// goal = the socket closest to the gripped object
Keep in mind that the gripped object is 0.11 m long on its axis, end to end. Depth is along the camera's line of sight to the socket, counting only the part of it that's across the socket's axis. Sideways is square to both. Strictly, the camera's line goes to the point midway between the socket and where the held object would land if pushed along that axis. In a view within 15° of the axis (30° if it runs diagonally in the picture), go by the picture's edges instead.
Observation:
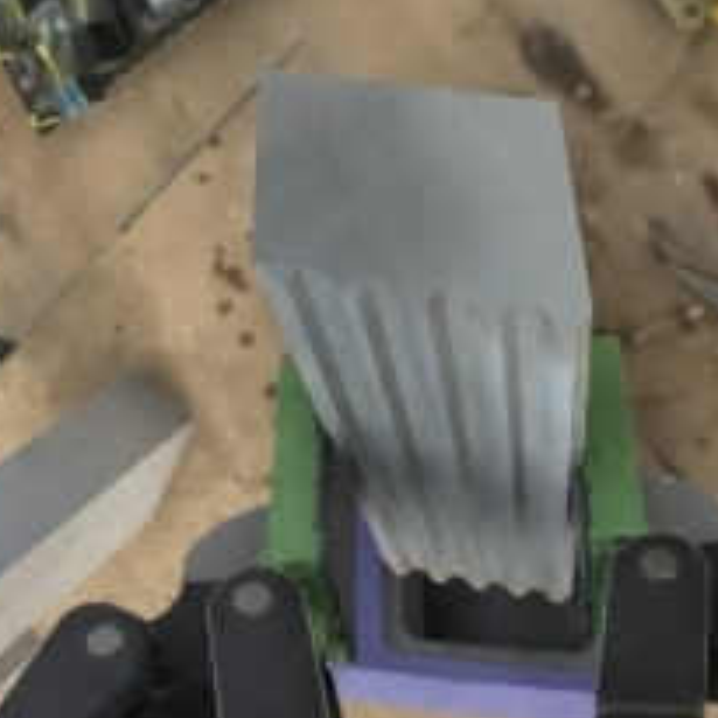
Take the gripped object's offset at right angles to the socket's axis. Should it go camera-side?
Yes.

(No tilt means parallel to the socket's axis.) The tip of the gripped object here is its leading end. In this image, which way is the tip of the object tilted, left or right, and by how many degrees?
Left, 6 degrees

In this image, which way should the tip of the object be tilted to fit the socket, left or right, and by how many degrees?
Right, 6 degrees

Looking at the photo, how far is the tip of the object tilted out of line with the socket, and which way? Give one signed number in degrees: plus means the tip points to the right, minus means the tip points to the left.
-6°

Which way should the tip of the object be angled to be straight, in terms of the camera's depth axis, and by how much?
Toward the camera, 15°

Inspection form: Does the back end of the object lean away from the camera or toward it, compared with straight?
The back end leans 15° toward the camera.

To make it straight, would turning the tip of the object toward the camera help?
Yes
